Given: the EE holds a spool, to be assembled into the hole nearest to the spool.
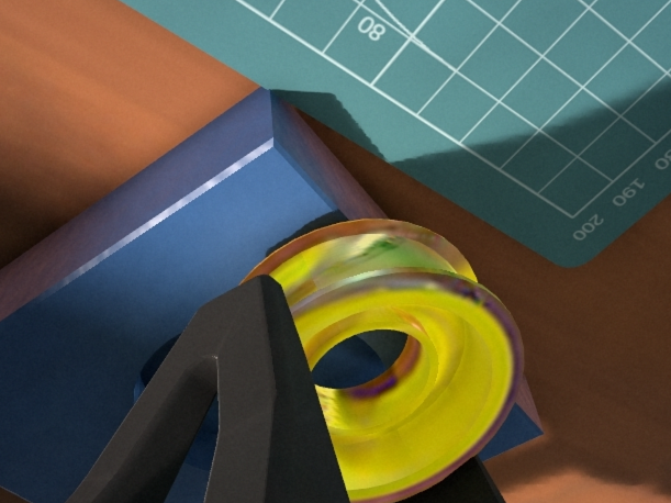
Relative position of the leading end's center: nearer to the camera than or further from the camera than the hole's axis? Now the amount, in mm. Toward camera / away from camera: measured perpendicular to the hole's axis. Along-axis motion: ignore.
24.0 mm nearer
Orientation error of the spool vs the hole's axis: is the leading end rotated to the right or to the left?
left
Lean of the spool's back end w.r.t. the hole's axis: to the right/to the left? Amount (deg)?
11 deg right
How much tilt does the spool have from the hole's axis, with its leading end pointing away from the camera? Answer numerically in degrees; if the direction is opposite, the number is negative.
7
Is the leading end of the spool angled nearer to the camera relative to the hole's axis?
no
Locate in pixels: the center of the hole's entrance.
(264, 402)
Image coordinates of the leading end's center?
(350, 341)
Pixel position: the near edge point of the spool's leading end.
(342, 221)
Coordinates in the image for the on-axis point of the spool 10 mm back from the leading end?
(368, 378)
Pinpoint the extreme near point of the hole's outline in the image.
(251, 312)
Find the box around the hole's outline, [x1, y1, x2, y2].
[134, 312, 390, 476]
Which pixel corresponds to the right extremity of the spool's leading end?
(481, 313)
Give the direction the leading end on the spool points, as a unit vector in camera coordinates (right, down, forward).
[-0.26, -0.56, 0.78]
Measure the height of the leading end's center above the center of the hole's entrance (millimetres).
7.9
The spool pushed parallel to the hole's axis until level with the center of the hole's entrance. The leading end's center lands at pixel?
(346, 309)
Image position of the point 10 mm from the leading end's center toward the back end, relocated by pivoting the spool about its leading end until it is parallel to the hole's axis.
(357, 385)
